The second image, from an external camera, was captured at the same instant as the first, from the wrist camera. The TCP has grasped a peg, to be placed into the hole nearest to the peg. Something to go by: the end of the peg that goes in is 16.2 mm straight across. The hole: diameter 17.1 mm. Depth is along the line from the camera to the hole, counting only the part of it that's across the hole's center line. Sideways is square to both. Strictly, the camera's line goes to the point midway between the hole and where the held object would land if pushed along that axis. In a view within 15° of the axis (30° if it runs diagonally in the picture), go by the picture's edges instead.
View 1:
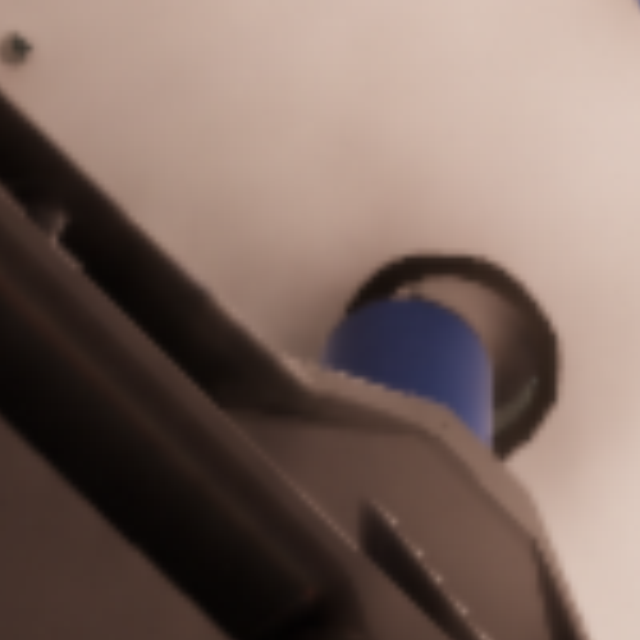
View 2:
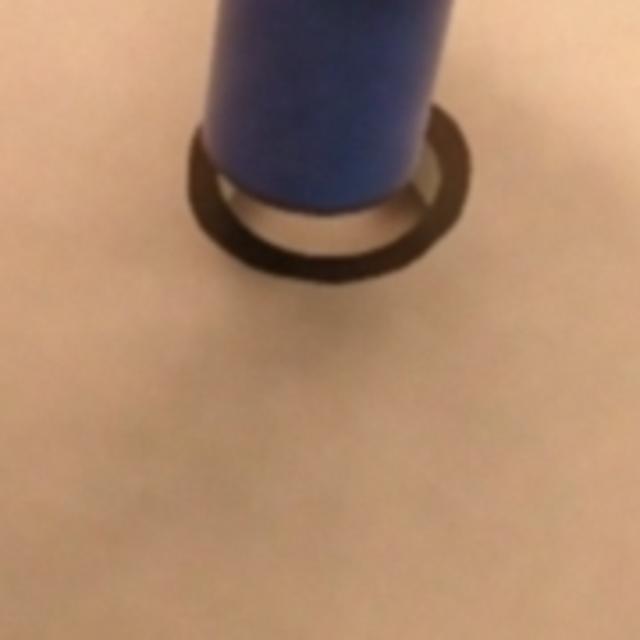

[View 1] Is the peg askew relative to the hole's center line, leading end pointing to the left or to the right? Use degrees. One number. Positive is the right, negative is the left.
-8
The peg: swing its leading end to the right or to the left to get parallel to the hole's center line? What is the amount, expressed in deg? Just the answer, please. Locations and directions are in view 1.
right, 8°
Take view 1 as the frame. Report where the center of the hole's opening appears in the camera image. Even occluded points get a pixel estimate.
[448, 363]
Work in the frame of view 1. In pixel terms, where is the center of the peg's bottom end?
[404, 372]
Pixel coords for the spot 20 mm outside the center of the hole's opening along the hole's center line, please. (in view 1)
[417, 447]
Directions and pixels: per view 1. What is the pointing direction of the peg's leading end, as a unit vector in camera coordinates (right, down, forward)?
[0.03, -0.21, 0.98]
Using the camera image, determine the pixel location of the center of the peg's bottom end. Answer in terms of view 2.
[310, 142]
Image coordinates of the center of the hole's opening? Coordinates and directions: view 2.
[329, 167]
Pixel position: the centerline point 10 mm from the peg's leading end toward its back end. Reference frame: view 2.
[328, 41]
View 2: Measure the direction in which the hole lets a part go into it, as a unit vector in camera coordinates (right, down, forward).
[-0.06, 0.64, 0.76]
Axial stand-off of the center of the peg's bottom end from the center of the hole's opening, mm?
7 mm
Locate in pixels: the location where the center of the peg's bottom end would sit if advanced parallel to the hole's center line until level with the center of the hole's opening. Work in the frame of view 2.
[309, 200]
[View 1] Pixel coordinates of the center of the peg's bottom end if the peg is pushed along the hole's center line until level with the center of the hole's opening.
[415, 346]
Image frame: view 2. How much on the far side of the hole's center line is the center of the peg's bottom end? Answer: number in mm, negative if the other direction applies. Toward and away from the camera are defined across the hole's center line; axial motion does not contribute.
-3
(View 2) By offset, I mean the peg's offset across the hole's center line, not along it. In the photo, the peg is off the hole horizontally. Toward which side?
The left side
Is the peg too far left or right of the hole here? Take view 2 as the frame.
left
